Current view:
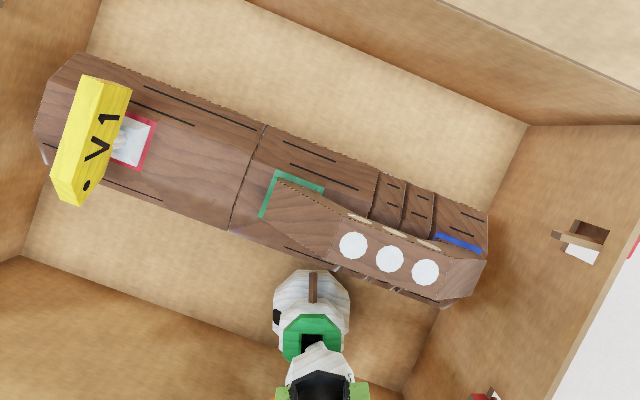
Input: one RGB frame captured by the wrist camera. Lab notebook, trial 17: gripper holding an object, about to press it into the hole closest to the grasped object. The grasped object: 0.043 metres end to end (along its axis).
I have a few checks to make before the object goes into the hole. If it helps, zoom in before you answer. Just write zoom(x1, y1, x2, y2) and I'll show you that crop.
zoom(250, 300, 350, 400)
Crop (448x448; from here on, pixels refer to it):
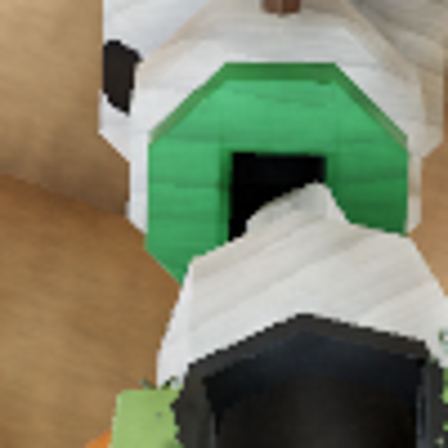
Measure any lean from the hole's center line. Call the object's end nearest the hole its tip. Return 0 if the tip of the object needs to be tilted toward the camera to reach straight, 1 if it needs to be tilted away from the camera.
1
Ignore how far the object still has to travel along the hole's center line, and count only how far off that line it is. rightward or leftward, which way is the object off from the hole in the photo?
rightward
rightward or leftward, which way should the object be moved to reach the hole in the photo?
leftward
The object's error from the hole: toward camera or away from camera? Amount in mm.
Toward camera, 1 mm.
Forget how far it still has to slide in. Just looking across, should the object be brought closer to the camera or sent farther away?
farther away
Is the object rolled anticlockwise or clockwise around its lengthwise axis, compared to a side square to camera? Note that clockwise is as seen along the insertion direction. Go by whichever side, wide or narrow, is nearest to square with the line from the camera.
anticlockwise
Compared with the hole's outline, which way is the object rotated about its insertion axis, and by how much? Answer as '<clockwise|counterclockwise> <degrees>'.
counterclockwise 30
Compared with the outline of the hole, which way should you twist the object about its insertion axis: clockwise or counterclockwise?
Twist it clockwise.
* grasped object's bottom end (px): [304, 213]
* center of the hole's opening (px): [277, 203]
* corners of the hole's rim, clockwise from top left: [224, 152], [333, 154], [329, 255], [221, 253]
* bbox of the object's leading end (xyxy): [256, 171, 352, 254]
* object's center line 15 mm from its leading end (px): [310, 323]
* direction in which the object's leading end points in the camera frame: [-0.04, -0.31, 0.95]
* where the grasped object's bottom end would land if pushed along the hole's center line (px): [303, 194]
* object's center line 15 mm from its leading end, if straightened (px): [309, 299]
